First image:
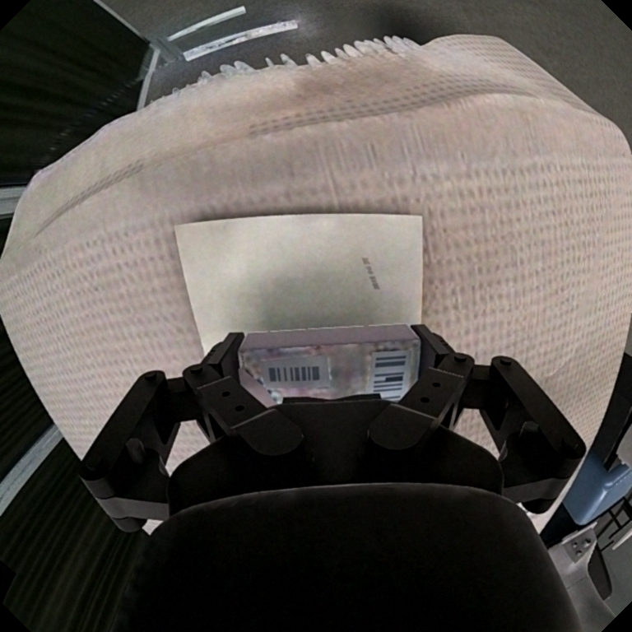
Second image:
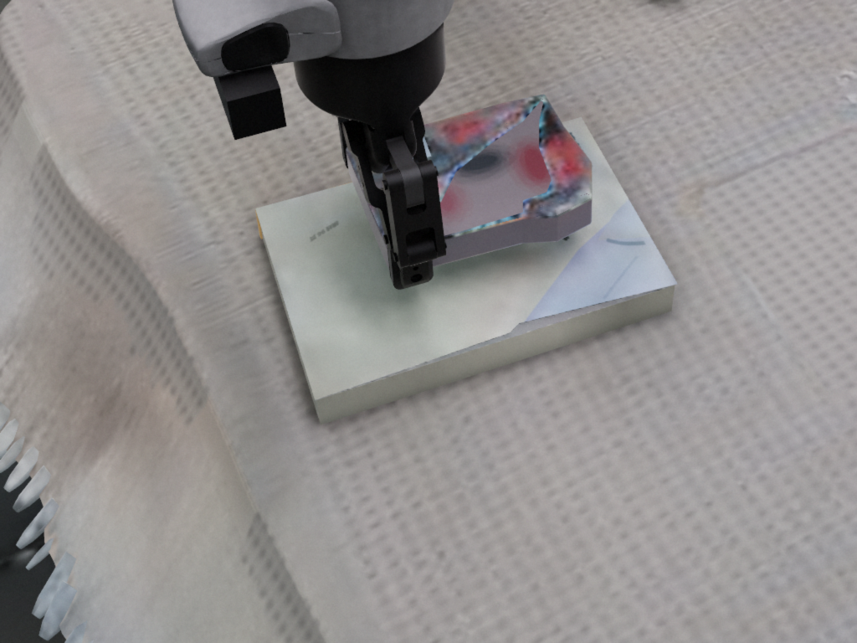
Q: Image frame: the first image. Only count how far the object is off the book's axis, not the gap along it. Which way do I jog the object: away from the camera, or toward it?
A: toward

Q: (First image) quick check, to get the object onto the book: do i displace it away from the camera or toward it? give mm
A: toward the camera, 15.3 mm

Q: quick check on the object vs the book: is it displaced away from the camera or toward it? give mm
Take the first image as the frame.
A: away from the camera, 15.3 mm

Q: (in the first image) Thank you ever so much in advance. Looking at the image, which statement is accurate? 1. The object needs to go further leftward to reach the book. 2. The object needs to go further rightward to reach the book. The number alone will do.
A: 1

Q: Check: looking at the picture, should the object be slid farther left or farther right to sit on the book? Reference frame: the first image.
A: Farther left

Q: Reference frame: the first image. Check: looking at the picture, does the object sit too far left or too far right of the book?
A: Too far right
